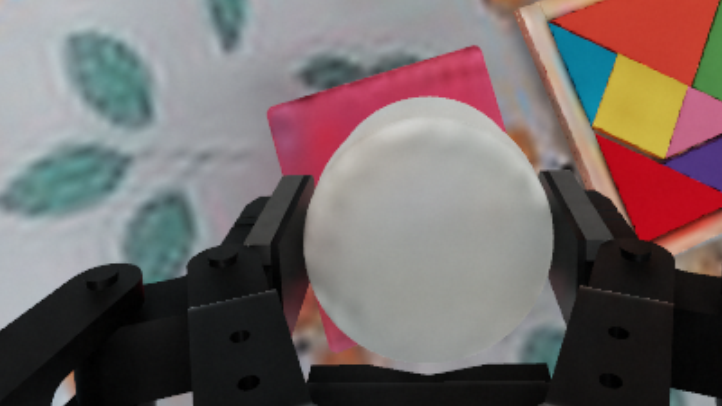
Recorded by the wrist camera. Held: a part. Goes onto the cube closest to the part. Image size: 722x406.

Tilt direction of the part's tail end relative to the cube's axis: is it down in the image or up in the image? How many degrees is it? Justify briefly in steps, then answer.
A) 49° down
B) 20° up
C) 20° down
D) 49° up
Leading end at (425, 193)
30 mm back along its center line: (425, 248)
If it were straight, that would be at (450, 198)
The difference has a component of 50.3 px down in the image
At about 4.86 px/mm, that's 50.3 / 4.86 = 10.3 mm
Its tail end leans asin(10.3 / 30) = 20° that way, so its leading end points up in the image
Final answer: C

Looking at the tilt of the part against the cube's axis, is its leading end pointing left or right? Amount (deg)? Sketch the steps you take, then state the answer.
Leading end at (425, 193)
30 mm back along its center line: (425, 248)
If it were straight, that would be at (450, 198)
The difference has a component of 24.0 px left
At about 4.61 px/mm, that's 24.0 / 4.61 = 5.2 mm
Its tail end leans asin(5.2 / 30) = 10° that way, so its leading end points right
Final answer: Right, 10°
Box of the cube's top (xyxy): [262, 42, 555, 356]
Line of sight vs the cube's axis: 9°
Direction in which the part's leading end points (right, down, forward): [0.04, -0.16, 0.99]
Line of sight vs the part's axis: 22°
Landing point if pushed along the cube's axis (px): (411, 190)
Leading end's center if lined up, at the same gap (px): (424, 192)
